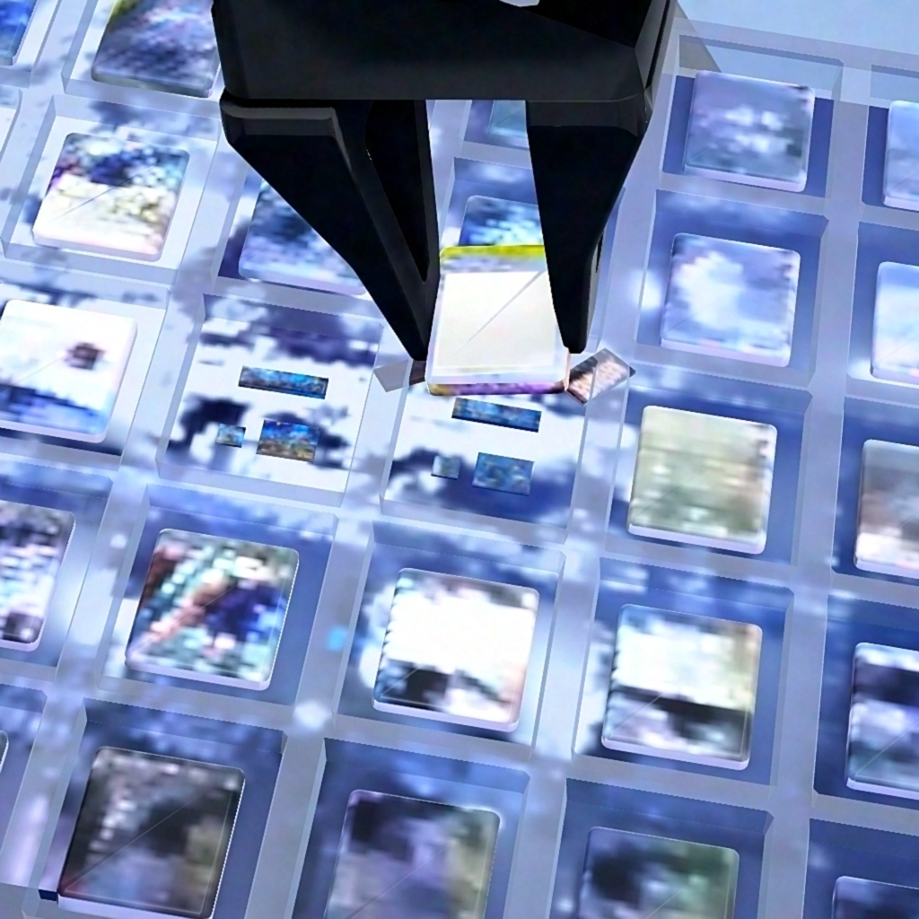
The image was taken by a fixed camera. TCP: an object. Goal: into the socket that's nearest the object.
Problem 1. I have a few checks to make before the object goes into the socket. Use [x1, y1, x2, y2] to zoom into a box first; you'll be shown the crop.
[330, 170, 770, 610]
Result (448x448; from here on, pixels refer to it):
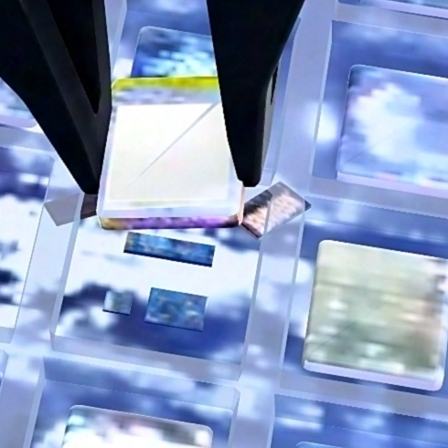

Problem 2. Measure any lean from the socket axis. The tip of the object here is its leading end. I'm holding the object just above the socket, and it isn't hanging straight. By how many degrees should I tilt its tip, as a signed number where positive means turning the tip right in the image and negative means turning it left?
-13°

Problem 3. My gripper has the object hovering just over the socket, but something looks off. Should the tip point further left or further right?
Further left.

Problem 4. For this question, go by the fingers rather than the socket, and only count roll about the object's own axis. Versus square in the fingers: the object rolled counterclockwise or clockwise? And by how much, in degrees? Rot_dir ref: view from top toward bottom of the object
counterclockwise, 3°

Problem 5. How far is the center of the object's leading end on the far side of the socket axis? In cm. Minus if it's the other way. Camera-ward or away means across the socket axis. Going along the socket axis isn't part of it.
0.5

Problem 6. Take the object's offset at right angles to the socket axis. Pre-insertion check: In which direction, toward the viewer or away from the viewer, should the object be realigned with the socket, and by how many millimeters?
Toward the viewer, 5 mm

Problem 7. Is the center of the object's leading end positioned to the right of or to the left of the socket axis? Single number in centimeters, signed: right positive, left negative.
0.0

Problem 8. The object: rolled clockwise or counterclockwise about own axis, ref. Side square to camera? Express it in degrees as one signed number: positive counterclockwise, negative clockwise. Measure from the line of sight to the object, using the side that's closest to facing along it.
-15

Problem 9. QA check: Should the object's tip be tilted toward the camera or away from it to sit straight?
The tip should be tilted 9° toward the camera.

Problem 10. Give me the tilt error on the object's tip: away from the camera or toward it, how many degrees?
Away from the camera, 9°

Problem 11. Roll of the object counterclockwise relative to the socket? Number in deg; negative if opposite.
3

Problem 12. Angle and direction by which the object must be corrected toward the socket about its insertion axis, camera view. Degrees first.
3° clockwise
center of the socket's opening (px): (163,260)
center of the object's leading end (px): (177,160)
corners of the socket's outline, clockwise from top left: (86,160), (273,190), (245,366), (47,334)
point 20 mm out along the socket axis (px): (173,185)
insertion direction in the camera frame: [-0.08, 0.68, 0.73]
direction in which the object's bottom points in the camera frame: [0.15, 0.57, 0.81]
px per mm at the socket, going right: 5.3
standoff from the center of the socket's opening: 2.2 cm
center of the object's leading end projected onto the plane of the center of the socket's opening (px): (167,242)
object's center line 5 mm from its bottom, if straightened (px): (180,141)
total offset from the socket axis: 0.5 cm
